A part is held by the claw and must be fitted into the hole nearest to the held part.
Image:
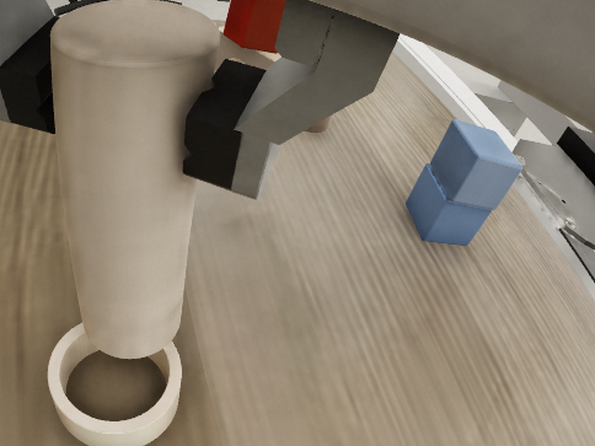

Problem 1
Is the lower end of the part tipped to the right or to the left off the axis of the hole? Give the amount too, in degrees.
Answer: right, 1°

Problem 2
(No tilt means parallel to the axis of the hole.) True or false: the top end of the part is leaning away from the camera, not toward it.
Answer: False

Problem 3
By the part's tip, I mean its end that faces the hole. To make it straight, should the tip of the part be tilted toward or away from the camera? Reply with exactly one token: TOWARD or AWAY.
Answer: TOWARD

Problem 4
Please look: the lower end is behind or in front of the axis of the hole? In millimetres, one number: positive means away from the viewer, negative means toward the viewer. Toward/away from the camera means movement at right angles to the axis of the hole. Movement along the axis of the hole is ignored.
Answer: 14
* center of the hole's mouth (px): (114, 370)
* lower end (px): (131, 317)
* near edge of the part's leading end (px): (134, 360)
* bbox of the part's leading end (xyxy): [82, 278, 180, 360]
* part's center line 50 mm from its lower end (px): (131, 189)
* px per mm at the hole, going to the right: 3.3
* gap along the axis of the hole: 7 mm
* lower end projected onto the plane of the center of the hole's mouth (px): (131, 330)
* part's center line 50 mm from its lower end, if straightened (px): (134, 185)
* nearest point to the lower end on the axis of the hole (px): (113, 357)
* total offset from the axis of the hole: 15 mm
